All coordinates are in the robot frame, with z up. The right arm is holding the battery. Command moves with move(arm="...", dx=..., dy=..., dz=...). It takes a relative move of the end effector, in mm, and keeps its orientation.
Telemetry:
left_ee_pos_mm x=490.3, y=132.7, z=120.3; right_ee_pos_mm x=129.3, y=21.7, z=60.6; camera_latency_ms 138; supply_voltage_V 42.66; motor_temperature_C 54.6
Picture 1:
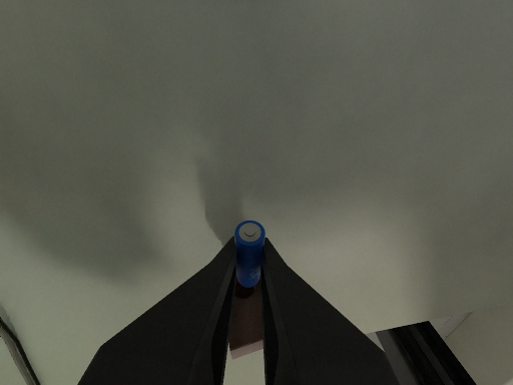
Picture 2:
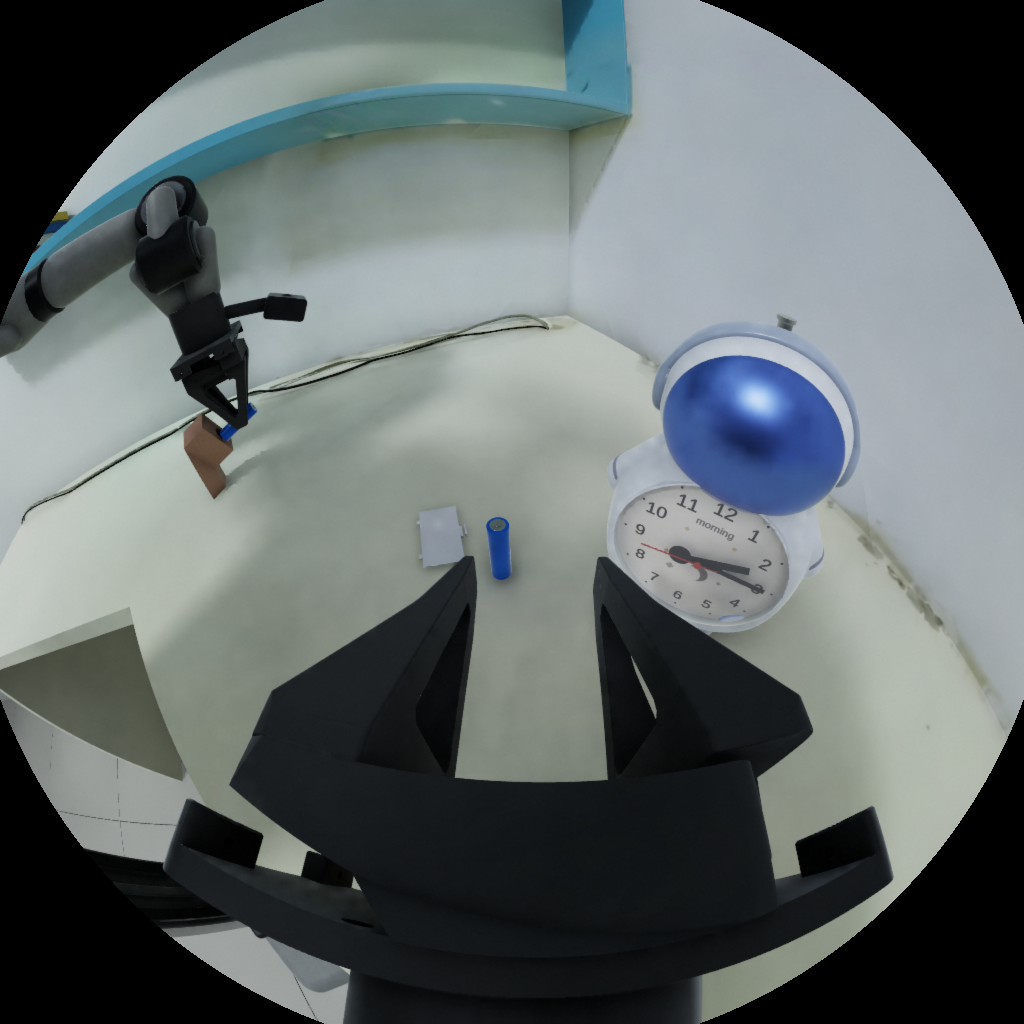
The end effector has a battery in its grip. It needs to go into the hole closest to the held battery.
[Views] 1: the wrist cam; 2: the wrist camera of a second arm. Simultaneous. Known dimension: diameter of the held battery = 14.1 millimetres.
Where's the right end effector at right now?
x=129.3, y=21.7, z=60.6
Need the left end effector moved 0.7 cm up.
move(arm="left", dx=0.0, dy=0.0, dz=7.0)
